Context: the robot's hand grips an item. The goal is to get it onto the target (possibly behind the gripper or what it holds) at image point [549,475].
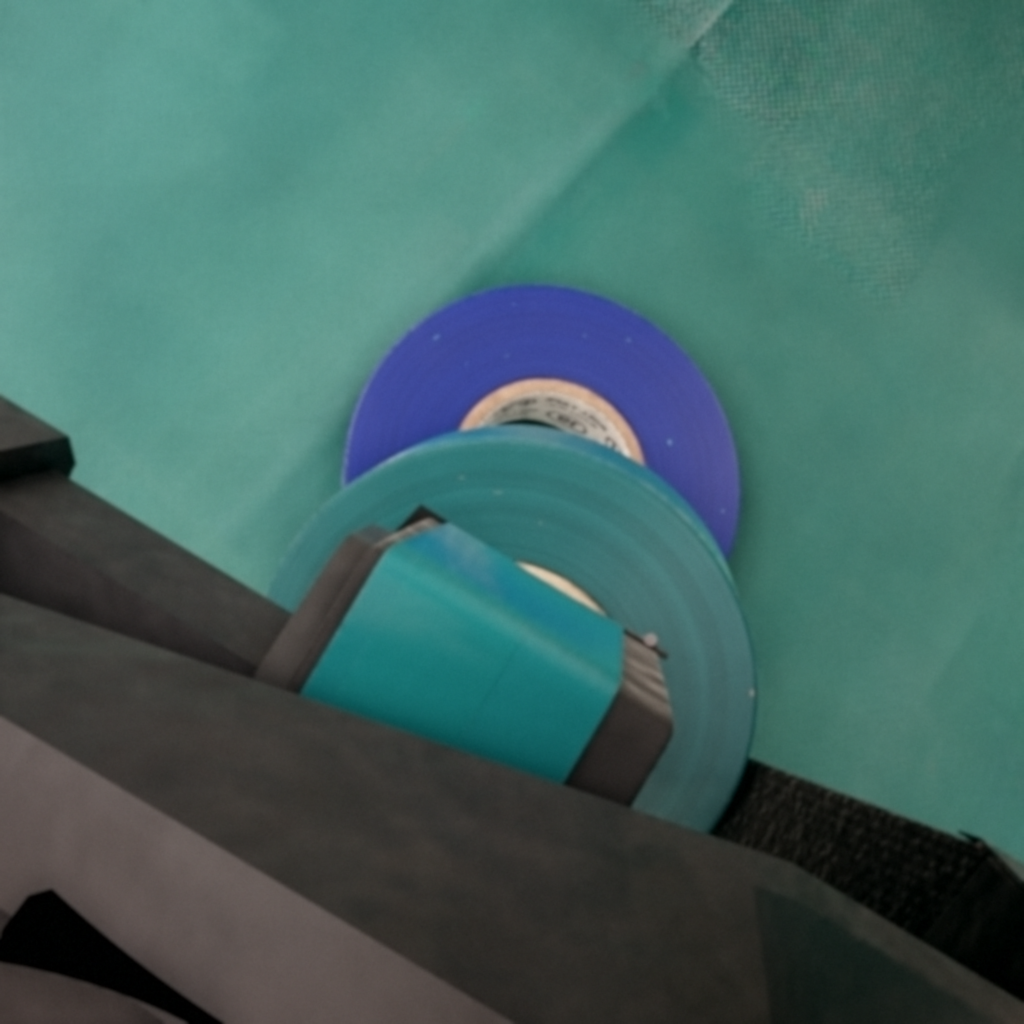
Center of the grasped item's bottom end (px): [514, 649]
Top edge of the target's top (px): [548, 282]
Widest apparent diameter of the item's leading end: 451 px
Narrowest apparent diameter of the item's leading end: 424 px
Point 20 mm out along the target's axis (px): [576, 450]
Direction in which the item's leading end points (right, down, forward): [0.12, -0.19, 0.97]
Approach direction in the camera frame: [-0.19, 0.18, 0.97]
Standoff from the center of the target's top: 21.7 mm
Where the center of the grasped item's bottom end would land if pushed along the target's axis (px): [491, 654]

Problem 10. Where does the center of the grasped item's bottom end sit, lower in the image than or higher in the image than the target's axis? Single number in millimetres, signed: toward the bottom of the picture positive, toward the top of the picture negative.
32.8

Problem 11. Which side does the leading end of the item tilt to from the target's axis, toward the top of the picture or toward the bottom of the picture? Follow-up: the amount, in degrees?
21.1° up

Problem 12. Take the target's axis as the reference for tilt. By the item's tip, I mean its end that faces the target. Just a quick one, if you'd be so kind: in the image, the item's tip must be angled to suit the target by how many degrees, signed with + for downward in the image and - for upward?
+21.1°

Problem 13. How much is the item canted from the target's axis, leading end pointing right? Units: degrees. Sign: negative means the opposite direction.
17.2
